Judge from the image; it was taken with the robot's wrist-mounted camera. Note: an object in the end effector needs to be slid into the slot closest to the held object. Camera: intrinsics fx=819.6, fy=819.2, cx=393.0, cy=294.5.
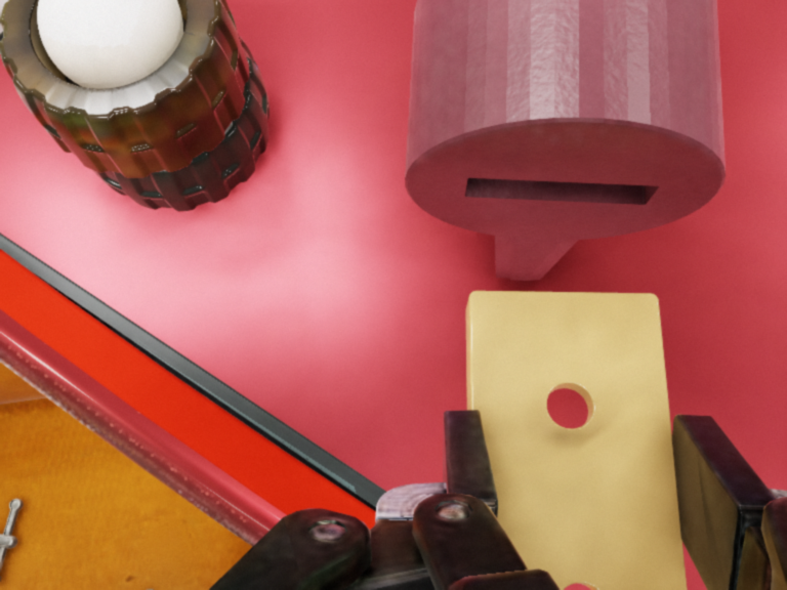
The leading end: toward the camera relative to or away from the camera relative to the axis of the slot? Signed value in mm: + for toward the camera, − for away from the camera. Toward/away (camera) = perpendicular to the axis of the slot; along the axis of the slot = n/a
0
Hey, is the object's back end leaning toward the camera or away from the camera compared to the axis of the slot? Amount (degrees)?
Toward, 4.8 deg
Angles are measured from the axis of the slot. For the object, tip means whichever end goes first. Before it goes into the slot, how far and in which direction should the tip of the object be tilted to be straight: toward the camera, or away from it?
4.8° toward the camera
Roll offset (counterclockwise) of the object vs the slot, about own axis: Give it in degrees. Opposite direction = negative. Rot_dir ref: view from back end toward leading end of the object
-0.9
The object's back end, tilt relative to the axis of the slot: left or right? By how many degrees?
Right, 3.2 deg
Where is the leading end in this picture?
(559, 298)
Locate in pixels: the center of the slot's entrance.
(559, 191)
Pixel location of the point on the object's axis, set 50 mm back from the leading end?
(572, 539)
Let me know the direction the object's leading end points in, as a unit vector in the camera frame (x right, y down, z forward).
[0.02, -0.94, 0.34]
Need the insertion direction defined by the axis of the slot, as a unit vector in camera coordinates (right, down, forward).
[0.06, -0.97, 0.25]
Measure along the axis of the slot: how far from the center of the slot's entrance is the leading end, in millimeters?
25 mm
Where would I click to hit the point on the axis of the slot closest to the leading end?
(558, 299)
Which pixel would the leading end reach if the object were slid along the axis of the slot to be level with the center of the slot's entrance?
(559, 191)
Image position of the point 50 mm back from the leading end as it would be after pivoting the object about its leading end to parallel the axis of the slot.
(558, 539)
